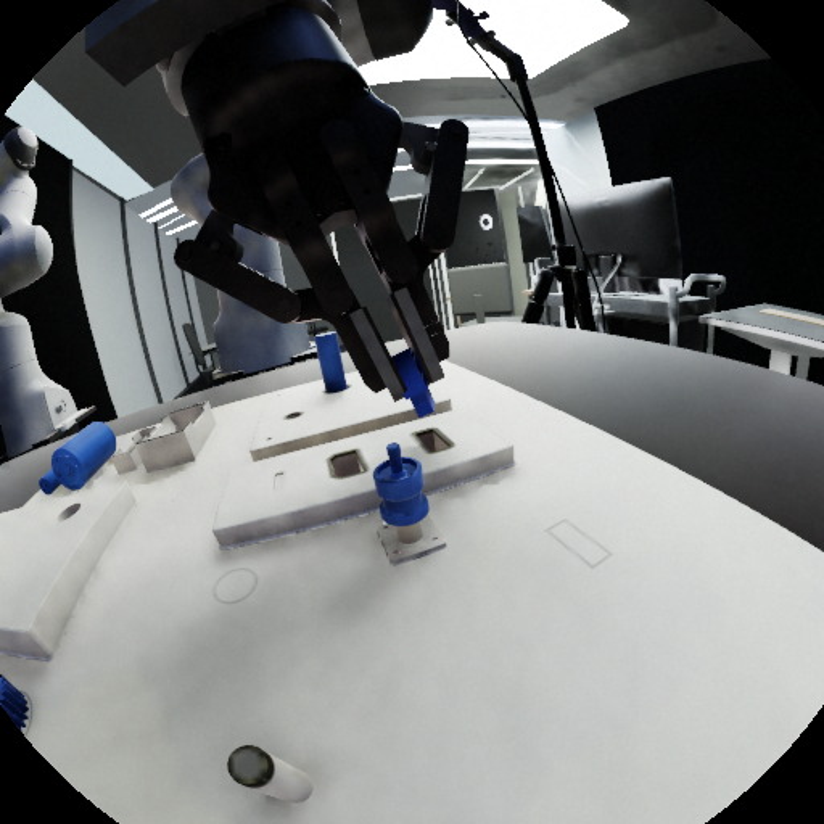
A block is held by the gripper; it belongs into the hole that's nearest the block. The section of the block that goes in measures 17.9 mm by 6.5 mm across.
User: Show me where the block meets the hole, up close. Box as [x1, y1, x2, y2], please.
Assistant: [360, 320, 530, 490]
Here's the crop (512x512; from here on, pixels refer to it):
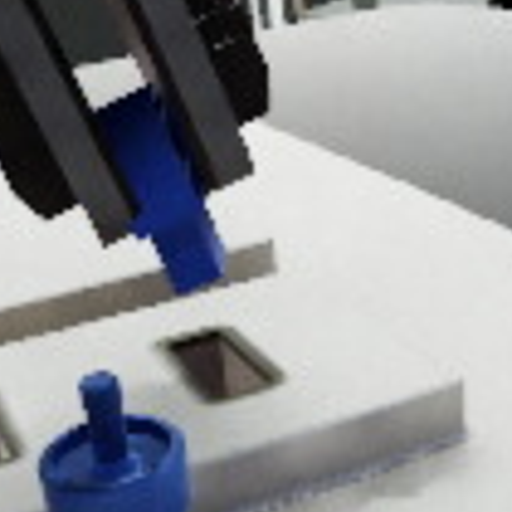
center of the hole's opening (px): (216, 361)
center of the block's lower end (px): (203, 271)
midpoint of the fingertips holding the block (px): (146, 150)
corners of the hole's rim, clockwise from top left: (165, 344), (220, 329), (273, 380), (212, 398)
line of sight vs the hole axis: 64°
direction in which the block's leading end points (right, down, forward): [0.43, 0.89, 0.17]
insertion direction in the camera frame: [0.15, 0.92, 0.35]
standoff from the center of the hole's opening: 13.3 mm
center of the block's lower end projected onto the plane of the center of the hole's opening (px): (216, 360)
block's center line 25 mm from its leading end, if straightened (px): (176, 89)
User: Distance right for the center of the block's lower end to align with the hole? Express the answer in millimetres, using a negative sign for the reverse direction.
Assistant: 0.0
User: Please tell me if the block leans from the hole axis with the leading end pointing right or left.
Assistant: right
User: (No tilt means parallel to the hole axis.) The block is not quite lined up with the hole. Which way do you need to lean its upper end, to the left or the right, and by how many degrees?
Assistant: To the right, 17°
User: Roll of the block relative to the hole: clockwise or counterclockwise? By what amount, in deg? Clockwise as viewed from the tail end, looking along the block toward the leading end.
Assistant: clockwise, 20°
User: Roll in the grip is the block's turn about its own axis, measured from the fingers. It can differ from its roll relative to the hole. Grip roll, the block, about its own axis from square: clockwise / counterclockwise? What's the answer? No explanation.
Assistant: clockwise
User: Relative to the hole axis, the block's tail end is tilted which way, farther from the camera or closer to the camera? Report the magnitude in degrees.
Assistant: farther, 9°
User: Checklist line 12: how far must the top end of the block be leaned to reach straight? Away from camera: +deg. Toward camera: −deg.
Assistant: -9°
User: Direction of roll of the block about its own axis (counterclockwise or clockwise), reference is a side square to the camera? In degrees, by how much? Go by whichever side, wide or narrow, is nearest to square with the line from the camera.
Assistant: clockwise, 8°
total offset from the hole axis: 0.3 mm
